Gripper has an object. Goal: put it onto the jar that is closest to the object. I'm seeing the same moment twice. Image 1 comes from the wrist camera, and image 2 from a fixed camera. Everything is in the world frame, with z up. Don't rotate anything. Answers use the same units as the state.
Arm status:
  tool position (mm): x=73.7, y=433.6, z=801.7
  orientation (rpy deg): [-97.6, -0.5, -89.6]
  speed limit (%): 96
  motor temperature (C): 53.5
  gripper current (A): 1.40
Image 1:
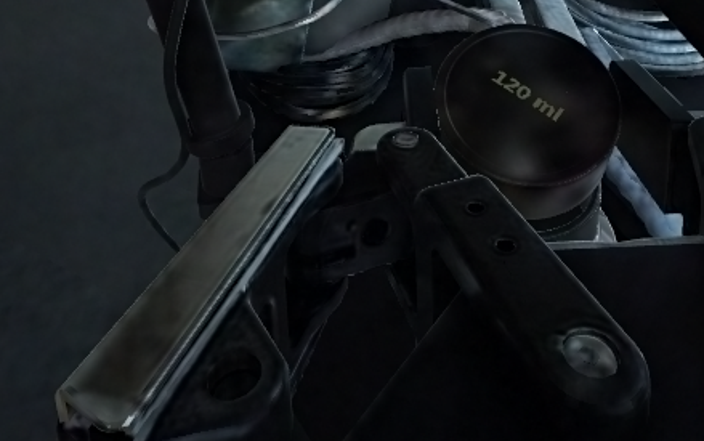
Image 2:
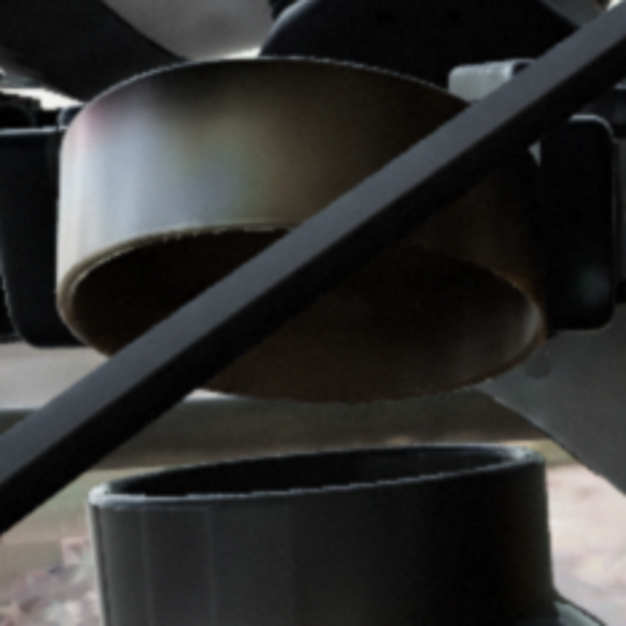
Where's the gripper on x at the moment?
73.7 mm
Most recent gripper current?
1.40 A
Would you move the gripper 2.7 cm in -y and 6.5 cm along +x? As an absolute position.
x=138.7, y=406.6, z=801.7
